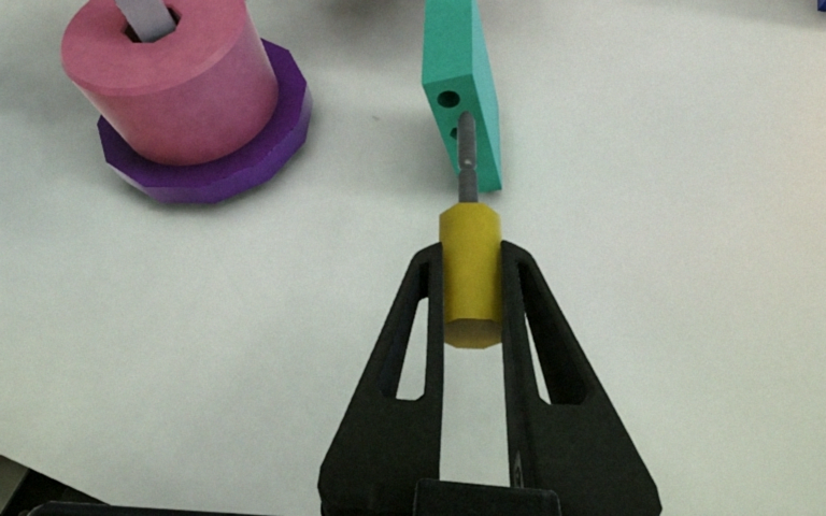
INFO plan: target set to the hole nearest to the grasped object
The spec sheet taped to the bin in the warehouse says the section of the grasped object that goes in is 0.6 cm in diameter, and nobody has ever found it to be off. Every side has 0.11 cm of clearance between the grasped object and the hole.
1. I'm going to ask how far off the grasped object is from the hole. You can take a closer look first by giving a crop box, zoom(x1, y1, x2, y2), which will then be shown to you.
zoom(360, 70, 520, 230)
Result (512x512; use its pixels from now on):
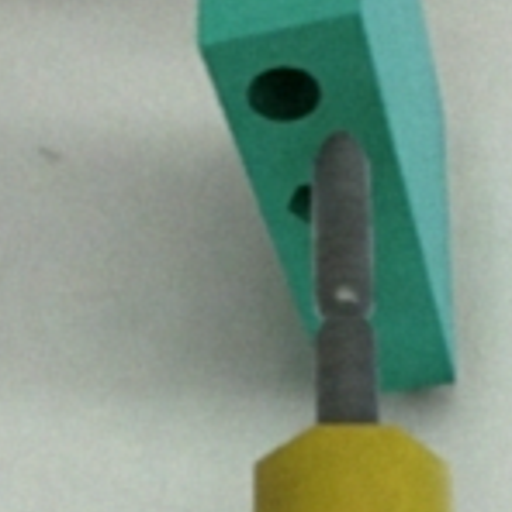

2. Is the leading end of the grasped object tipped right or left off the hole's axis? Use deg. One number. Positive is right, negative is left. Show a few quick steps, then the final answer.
Leading end at (339, 141)
30 mm back along its center line: (345, 343)
If it were straight, that would be at (340, 371)
The difference has a component of 3.7 px right
At about 10.4 px/mm, that's 3.7 / 10.4 = 0.4 mm
Its rear end leans asin(0.4 / 30) = 1° that way, so its leading end points left
So: -1

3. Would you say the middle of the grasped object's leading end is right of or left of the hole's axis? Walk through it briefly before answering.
Leading end at (339, 141), hole at (283, 95)
Gap along the axis ≈ 7.2 mm
Pushed straight in, it lands at (339, 92)
Its miss has a component of 55.6 px right
Scale that way ≈ 9.2 px/mm
Offset = 55.6 / 9.2 = 6.0 mm
So: Right

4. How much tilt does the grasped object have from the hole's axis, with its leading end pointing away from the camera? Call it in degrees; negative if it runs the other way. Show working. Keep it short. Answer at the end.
Leading end at (339, 141)
30 mm back along its center line: (345, 343)
If it were straight, that would be at (340, 371)
The difference has a component of 25.3 px toward the camera
At about 6.11 px/mm, that's 25.3 / 6.11 = 4.1 mm
Its rear end leans asin(4.1 / 30) = 8° that way, so its leading end points away from the camera
So: 8
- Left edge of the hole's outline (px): (246, 95)
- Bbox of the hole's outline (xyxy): [247, 67, 320, 122]
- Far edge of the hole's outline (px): (284, 122)
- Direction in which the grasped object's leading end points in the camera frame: [0.05, -0.82, 0.57]
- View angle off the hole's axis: 45°
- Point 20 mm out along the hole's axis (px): (281, 237)
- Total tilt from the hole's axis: 8°
